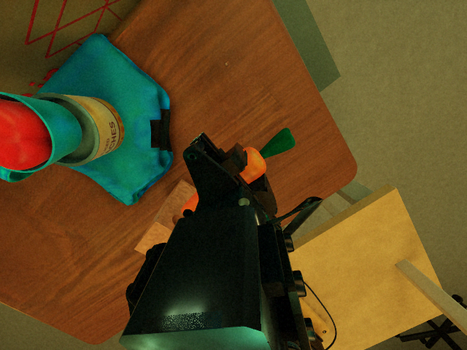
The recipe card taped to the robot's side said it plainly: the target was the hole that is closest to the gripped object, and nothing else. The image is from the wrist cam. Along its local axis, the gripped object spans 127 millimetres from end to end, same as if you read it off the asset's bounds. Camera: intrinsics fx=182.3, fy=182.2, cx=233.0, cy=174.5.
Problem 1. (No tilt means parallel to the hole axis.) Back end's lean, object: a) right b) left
a
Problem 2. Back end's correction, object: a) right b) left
b
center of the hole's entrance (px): (180, 222)
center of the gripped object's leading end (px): (181, 212)
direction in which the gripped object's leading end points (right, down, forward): [-0.80, 0.57, 0.20]
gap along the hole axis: 8.0 mm
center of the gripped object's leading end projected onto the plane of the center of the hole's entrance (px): (177, 217)
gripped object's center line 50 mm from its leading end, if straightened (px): (212, 175)
